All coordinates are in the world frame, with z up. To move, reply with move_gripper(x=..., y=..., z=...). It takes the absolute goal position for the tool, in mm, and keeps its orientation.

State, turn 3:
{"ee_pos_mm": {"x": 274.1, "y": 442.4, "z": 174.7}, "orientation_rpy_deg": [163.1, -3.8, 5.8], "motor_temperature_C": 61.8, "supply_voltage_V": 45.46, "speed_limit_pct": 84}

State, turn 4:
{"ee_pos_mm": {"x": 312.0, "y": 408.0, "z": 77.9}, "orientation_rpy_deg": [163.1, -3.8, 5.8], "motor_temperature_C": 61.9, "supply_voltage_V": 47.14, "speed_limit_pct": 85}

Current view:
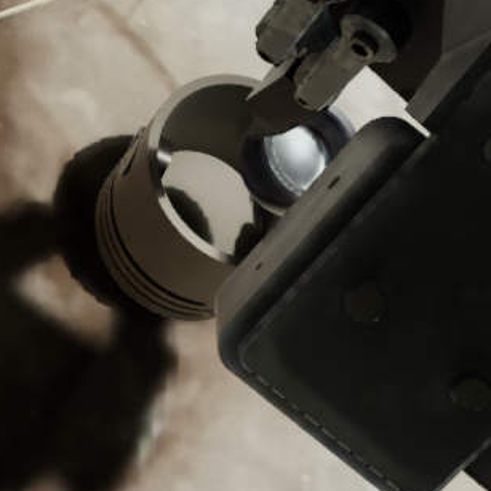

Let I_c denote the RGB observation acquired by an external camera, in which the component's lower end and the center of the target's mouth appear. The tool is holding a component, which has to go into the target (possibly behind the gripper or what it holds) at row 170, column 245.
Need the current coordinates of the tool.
{"x": 312.0, "y": 408.0, "z": 77.9}
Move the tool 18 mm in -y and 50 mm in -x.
move_gripper(x=262.0, y=390.0, z=77.9)
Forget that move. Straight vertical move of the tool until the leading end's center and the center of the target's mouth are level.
move_gripper(x=312.0, y=408.0, z=59.9)
